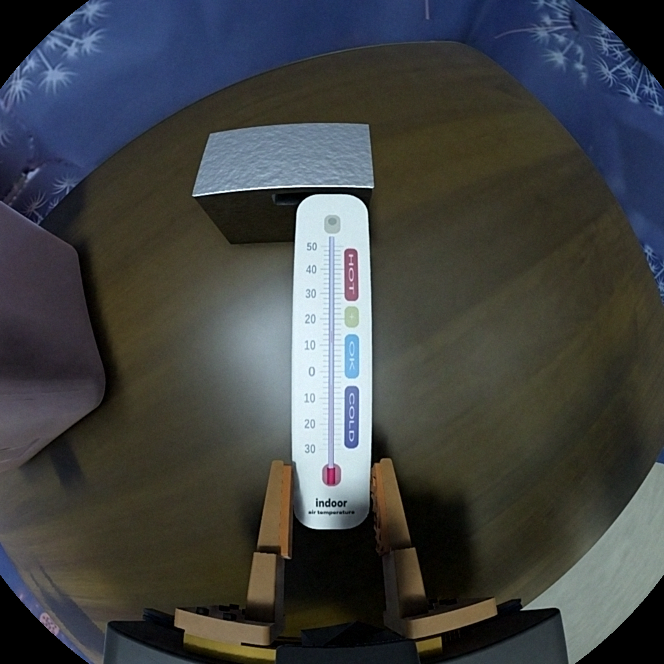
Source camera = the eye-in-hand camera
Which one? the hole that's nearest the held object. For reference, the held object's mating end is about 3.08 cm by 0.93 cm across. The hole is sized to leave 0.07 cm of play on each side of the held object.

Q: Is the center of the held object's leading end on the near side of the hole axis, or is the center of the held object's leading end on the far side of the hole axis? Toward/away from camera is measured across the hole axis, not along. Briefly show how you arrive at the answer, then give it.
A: Leading end at x=332, y=198, hole at x=306, y=198
Gap along the axis ≈ 2.8 mm
Pushed straight in, it lands at x=332, y=193
Its miss has a component of 5.3 px to the near side
Scale that way ≈ 1.17 px/mm
Offset = 5.3 / 1.17 = 4.5 mm
Answer: near side
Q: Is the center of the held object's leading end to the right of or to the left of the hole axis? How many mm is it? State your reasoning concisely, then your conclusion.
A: Leading end at x=332, y=198, hole at x=306, y=198
Gap along the axis ≈ 2.8 mm
Pushed straight in, it lands at x=332, y=193
Its miss has a component of 25.8 px right
Scale that way ≈ 2.16 px/mm
Offset = 25.8 / 2.16 = 11.9 mm
Answer: right, 11.9 mm
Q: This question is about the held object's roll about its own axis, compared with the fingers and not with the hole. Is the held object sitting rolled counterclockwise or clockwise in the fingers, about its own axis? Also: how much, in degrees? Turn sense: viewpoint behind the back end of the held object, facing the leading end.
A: counterclockwise, 1°
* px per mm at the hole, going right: 2.1
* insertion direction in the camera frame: [0.01, -0.99, 0.12]
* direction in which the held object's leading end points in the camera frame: [0.00, -0.99, 0.12]
